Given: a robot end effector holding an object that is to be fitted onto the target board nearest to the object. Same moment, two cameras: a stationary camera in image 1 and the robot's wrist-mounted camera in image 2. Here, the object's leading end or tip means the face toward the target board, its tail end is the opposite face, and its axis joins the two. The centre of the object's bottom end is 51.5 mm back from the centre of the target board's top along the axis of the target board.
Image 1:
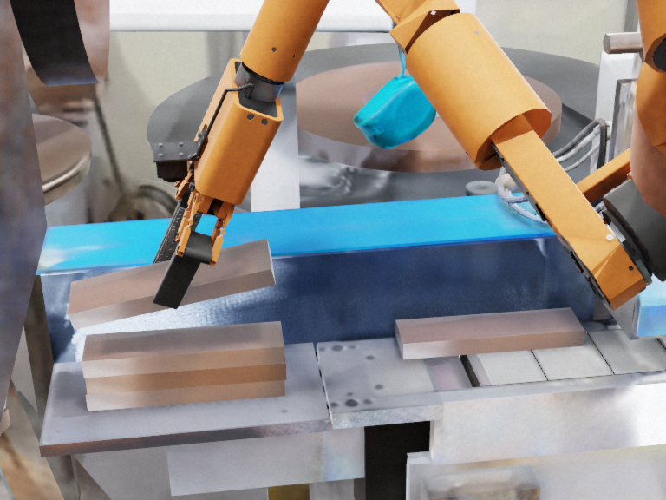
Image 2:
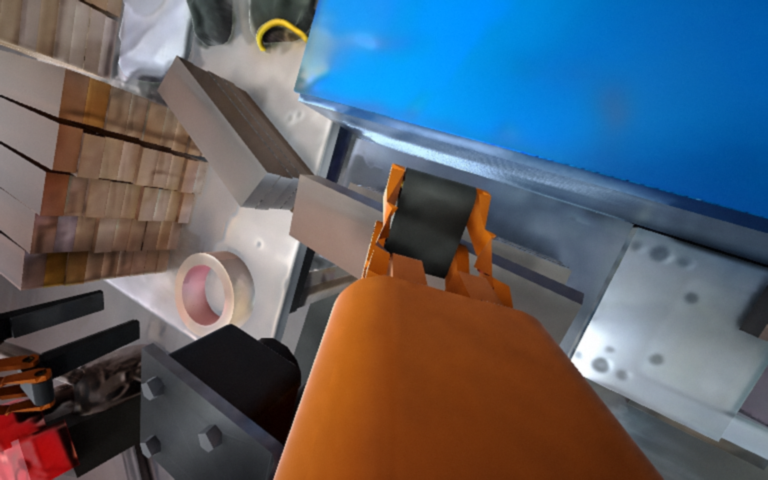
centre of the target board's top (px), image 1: (184, 340)
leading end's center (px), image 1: (174, 291)
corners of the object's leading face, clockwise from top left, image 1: (77, 297), (271, 253), (275, 284), (74, 329)
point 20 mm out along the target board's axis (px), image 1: (182, 321)
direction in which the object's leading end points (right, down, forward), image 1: [0.17, 0.79, 0.59]
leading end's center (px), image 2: (407, 254)
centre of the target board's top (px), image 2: (435, 248)
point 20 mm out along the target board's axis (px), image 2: (428, 250)
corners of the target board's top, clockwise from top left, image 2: (349, 181), (573, 270), (541, 332), (332, 232)
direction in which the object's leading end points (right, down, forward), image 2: [0.58, -0.12, 0.81]
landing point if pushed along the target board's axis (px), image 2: (428, 249)
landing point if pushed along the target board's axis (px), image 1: (179, 342)

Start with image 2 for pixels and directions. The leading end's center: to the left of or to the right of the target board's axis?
left

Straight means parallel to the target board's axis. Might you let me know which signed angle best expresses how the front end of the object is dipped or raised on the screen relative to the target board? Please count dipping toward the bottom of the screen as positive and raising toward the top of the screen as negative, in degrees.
-5°

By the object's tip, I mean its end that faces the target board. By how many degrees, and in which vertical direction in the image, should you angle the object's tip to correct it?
5° down

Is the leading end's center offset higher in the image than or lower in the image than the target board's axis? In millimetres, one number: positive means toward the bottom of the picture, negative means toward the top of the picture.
1

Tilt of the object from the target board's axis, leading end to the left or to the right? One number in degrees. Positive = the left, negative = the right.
-13

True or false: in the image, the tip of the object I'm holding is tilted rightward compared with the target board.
True

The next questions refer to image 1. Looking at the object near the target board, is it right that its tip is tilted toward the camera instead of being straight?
No
